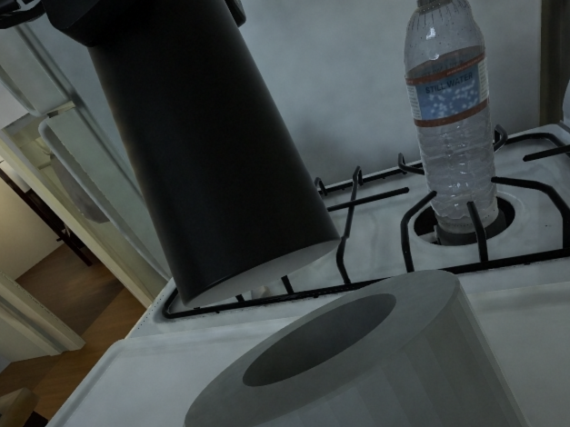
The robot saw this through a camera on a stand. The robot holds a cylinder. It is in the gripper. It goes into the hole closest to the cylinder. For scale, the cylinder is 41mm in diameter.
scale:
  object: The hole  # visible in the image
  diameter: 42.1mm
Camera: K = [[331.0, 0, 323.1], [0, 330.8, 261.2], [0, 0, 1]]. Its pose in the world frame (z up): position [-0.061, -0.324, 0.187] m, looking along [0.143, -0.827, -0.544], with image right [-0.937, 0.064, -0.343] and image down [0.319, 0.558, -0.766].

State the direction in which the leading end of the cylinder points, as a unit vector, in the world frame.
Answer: [-0.11, 0.62, -0.78]

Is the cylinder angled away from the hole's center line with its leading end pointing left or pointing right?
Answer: Left

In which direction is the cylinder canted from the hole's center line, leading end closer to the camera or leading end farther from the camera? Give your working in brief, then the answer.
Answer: Leading end at (268, 276)
50 mm back along its center line: (193, 105)
If it were straight, that would be at (171, 94)
The difference has a component of 16.2 px farther from the camera
At about 2.24 px/mm, that's 16.2 / 2.24 = 7.2 mm
Its tail end leans asin(7.2 / 50) = 8° that way, so its leading end points closer to the camera
=> Closer

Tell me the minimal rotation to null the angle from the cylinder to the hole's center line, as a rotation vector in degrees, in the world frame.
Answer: [-9, 1, 2]

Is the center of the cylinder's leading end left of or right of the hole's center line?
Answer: Left
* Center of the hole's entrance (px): (319, 334)
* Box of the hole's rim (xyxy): [242, 293, 396, 386]
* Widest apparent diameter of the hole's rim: 174 px
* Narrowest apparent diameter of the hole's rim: 43 px
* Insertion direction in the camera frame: [0.46, 0.89, 0.05]
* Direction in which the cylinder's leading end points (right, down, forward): [0.41, 0.91, -0.10]
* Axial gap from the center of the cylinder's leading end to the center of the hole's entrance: 18.8 mm
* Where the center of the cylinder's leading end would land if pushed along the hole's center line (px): (302, 341)
